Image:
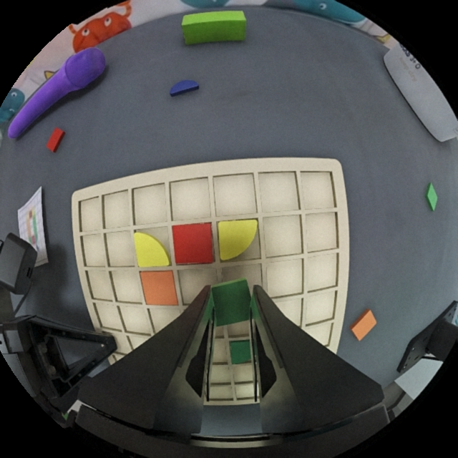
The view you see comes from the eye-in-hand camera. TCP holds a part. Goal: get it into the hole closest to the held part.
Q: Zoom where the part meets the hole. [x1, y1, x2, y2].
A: [160, 210, 290, 340]
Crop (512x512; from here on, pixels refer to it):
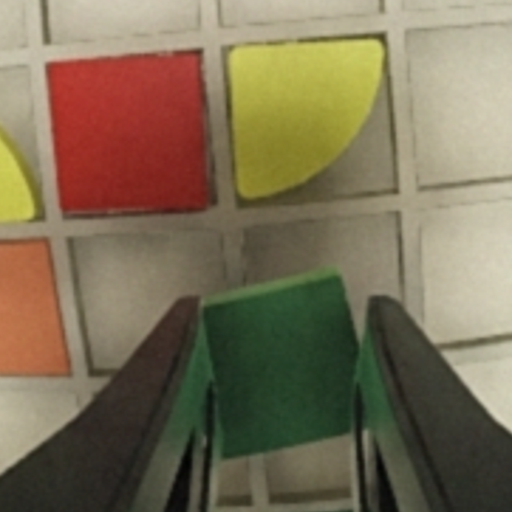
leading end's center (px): (274, 361)
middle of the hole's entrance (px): (325, 295)
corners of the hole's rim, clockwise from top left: (239, 226), (400, 211), (407, 356), (254, 371)
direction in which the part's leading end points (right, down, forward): [0.02, -0.02, 1.00]
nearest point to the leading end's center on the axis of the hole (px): (333, 332)
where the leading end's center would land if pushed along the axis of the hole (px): (275, 321)

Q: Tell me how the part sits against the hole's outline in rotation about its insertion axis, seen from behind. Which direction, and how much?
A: Counterclockwise, 9 degrees

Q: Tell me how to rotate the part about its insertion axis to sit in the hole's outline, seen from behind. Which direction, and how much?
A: Clockwise, 9 degrees

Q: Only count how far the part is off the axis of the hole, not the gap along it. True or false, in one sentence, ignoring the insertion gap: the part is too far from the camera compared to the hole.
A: True, it is too far from the camera.

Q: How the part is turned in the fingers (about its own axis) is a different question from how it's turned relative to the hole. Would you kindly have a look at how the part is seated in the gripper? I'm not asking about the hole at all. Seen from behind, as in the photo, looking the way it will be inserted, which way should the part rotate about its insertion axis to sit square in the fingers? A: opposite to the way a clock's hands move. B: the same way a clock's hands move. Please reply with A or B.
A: B

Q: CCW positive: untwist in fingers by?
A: -14°
